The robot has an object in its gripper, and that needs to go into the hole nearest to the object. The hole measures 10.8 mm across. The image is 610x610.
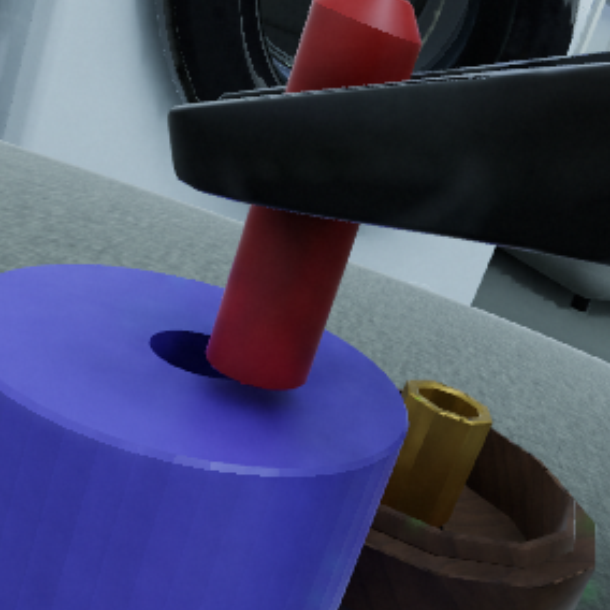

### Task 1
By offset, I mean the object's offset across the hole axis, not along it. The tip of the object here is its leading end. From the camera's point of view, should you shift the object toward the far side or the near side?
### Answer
The far side

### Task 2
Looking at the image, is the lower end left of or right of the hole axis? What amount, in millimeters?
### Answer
5.2 mm right

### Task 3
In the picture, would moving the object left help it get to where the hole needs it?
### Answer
Yes

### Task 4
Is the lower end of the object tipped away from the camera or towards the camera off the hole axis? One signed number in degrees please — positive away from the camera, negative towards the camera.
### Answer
+1
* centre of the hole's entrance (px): (204, 354)
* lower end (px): (256, 367)
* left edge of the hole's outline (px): (150, 338)
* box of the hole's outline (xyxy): [149, 330, 257, 379]
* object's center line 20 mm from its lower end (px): (317, 180)
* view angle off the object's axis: 66°
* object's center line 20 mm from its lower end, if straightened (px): (319, 180)
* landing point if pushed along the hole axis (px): (249, 388)
